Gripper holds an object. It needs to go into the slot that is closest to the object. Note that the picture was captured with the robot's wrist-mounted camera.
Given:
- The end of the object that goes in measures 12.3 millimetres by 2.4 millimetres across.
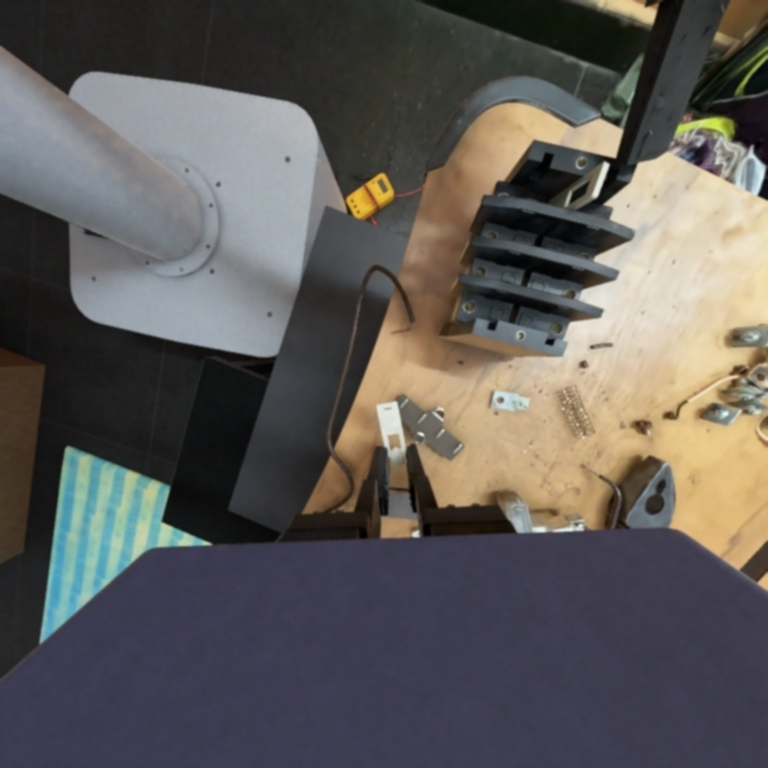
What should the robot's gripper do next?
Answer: Tilt the object's rear end 13.5° right, pivoting on its leading end. Turn it 7.0° counterclockwise, as seen from its rear end. Shift the object 1 mm right and 5 mm closer to the camera. Then push it straight in.
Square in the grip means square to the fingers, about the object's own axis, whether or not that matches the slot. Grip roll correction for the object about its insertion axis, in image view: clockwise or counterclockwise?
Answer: counterclockwise
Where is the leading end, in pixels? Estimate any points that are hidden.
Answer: [398, 464]
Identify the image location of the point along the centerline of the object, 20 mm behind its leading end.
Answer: [392, 433]
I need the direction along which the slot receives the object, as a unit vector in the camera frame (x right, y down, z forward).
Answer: [-0.05, 0.99, 0.15]
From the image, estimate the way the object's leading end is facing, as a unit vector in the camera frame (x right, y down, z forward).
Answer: [0.19, 0.97, 0.15]
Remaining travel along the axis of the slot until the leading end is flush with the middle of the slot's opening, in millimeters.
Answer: 13 mm
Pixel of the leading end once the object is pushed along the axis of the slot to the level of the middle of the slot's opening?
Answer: [397, 483]
